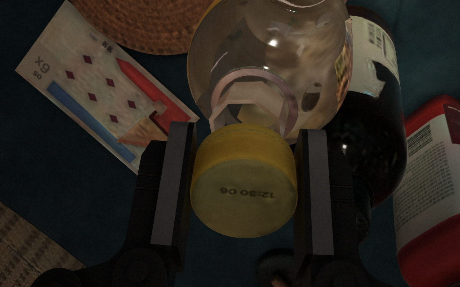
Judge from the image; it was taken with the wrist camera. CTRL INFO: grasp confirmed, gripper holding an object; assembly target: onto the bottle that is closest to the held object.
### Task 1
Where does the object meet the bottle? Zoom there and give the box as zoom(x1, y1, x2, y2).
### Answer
zoom(160, 30, 340, 210)
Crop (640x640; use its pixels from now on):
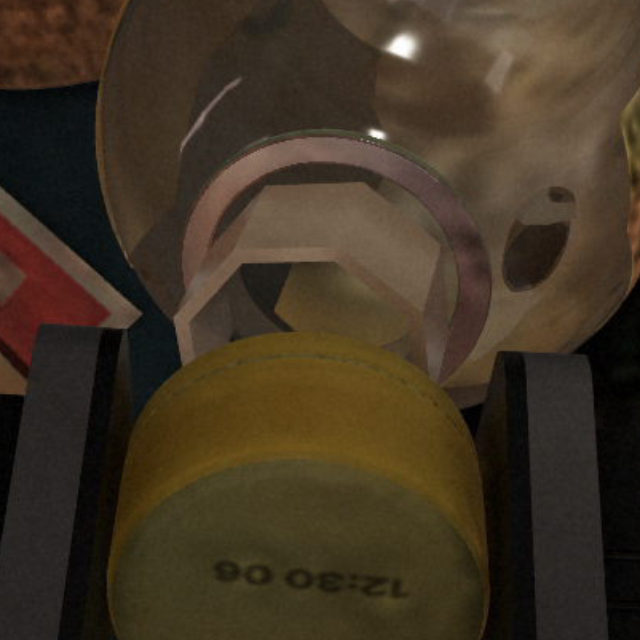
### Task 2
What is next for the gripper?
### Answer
Swing the object's back end 10 degrees left, pivoting on its leading end. Shift the object 3 mm left and 1 mm toward the camera. Then guide it straight on.
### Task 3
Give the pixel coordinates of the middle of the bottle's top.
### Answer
[302, 361]
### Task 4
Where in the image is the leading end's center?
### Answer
[301, 477]
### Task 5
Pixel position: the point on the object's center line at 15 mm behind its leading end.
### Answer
[296, 593]
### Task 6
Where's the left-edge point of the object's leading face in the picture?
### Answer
[129, 436]
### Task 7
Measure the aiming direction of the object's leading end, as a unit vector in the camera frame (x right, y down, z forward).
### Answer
[0.05, -0.57, 0.82]
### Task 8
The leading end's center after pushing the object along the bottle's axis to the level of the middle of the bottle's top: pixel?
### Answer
[332, 382]
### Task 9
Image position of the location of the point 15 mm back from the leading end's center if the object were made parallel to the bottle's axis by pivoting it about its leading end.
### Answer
[265, 586]
